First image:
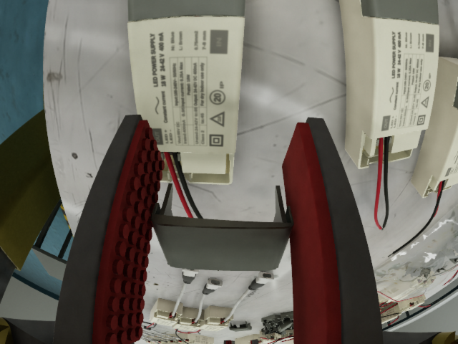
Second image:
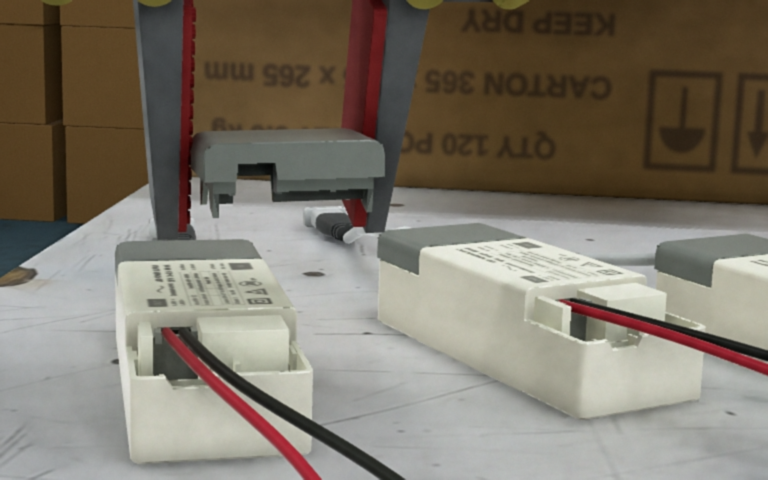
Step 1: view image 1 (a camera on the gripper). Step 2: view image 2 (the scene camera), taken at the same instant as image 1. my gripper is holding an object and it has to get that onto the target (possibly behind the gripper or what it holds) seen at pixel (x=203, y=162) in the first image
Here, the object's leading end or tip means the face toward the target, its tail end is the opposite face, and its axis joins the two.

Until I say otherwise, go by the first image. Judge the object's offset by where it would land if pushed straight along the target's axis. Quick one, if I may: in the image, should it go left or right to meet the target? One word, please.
left
